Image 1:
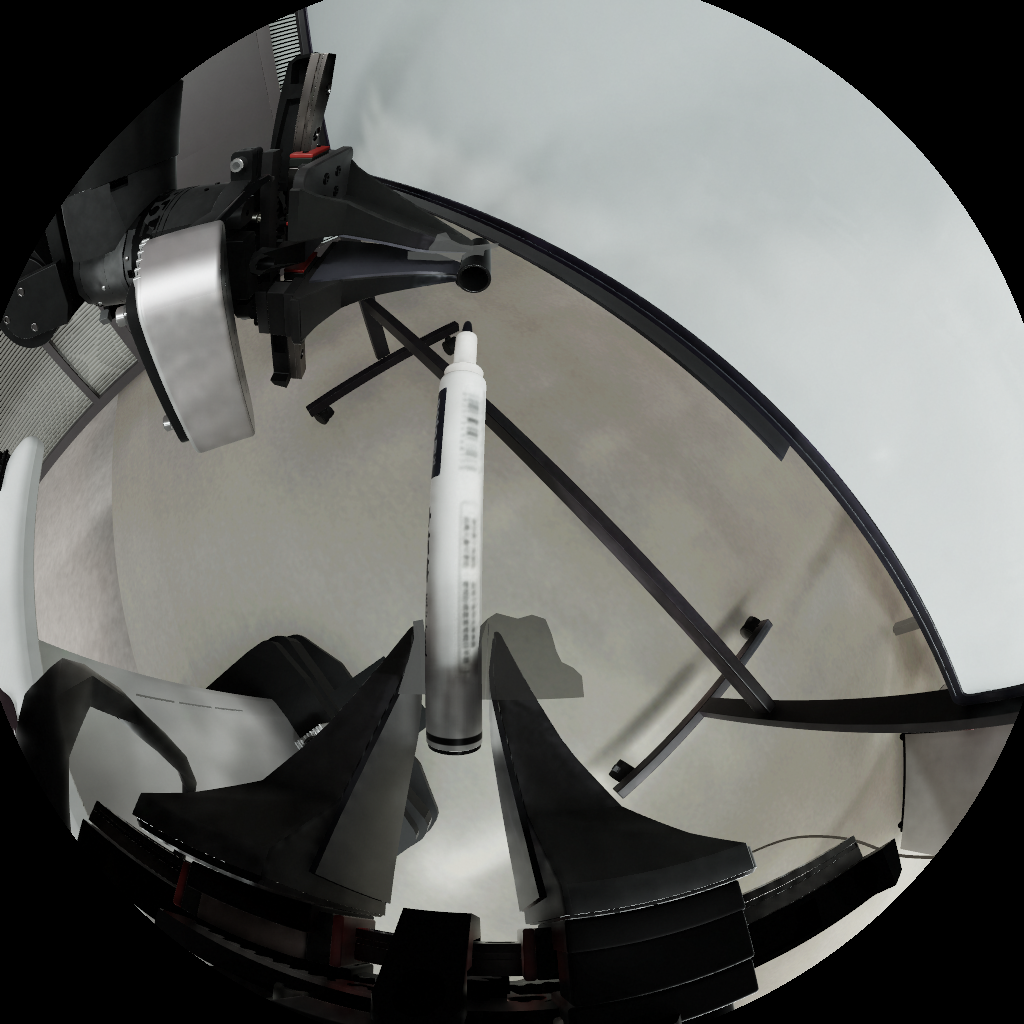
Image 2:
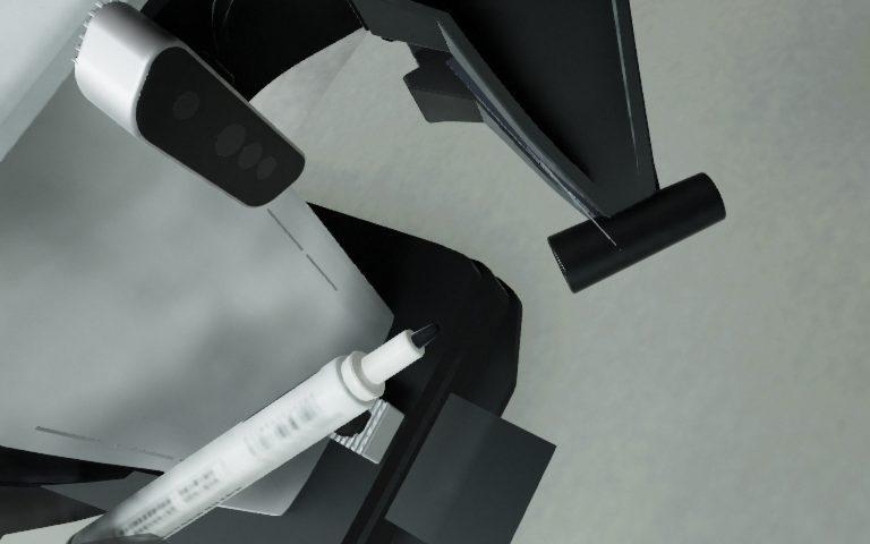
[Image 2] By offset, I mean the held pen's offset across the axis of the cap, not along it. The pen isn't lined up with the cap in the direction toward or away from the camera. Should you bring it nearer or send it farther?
Nearer
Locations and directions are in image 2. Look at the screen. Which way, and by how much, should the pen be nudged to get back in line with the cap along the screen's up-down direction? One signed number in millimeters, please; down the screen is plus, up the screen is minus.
-1 mm
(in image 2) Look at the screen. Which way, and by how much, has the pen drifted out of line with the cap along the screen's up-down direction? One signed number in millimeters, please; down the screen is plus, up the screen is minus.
+1 mm
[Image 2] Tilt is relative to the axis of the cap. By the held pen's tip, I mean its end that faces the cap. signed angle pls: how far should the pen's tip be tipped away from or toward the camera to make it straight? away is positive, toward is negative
+13°
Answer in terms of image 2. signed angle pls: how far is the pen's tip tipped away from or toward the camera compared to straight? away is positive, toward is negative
-13°
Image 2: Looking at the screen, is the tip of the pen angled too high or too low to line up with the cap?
Too high
